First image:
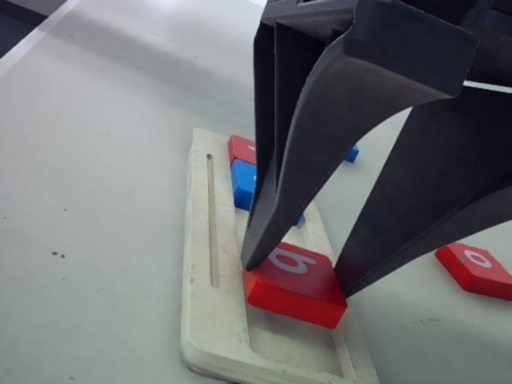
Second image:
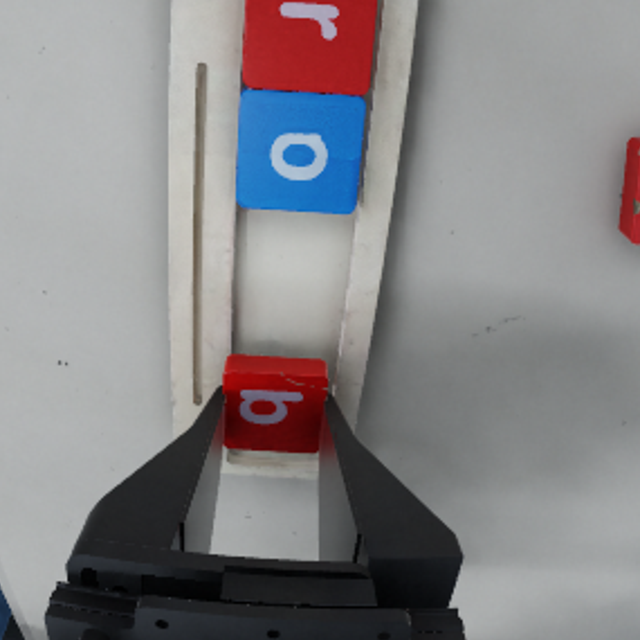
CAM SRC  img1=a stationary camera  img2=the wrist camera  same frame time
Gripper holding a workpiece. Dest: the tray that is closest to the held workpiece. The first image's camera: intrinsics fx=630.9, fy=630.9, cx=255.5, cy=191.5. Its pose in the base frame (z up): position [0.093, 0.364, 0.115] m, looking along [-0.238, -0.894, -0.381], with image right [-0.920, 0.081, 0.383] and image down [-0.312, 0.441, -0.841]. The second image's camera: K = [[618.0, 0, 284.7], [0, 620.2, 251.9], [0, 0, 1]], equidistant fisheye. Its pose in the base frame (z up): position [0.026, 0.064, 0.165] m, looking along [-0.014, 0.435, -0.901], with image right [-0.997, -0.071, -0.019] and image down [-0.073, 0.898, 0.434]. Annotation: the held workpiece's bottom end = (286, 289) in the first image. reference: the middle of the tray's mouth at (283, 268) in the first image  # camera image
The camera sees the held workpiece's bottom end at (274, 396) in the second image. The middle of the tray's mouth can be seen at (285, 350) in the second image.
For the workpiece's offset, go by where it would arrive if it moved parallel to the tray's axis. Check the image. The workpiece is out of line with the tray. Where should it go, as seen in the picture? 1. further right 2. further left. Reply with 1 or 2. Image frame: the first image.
2
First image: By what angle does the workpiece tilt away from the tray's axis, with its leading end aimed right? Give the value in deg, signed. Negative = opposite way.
0
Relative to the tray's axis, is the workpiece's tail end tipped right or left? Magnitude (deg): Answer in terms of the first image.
0 deg
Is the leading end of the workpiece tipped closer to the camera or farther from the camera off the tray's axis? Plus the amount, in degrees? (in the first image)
closer, 1 deg
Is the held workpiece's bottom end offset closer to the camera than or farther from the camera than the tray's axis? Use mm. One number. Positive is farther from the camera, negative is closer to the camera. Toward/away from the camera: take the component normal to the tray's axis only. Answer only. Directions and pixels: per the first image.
-16.6
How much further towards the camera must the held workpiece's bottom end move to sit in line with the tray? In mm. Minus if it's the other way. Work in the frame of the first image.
-16.6
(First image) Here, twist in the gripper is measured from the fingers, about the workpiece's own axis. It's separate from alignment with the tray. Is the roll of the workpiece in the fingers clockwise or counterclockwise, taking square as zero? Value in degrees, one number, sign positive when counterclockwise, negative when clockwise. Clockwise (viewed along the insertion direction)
1
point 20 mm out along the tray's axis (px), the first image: (306, 223)
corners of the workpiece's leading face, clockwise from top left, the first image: (239, 251), (318, 276), (337, 331), (246, 305)
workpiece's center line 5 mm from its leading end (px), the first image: (292, 277)
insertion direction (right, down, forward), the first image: [-0.38, 0.84, 0.38]
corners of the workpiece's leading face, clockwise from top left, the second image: (225, 352), (328, 358), (318, 436), (224, 430)
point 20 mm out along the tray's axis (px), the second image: (283, 390)
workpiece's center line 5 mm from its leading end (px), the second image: (273, 406)
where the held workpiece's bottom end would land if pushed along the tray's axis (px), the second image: (274, 392)
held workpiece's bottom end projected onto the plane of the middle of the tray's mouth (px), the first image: (283, 294)
